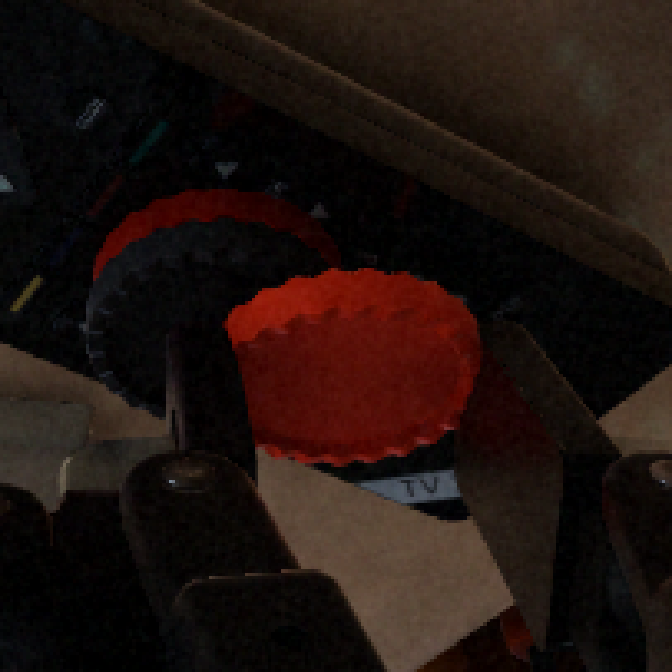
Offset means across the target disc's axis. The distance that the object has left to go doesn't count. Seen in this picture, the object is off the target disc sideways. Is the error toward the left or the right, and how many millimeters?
Toward the right, 15.3 mm

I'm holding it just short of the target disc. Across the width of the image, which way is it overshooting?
To the right.

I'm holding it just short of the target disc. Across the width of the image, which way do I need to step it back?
To the left.

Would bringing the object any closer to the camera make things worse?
Yes

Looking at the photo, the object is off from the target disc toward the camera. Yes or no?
Yes

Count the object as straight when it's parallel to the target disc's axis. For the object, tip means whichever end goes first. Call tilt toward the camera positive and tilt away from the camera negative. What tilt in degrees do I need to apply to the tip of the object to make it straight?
-6.5°

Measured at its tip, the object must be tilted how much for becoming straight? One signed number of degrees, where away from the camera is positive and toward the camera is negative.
+6.5°

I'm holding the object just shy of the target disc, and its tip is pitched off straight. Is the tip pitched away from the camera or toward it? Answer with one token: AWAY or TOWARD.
TOWARD
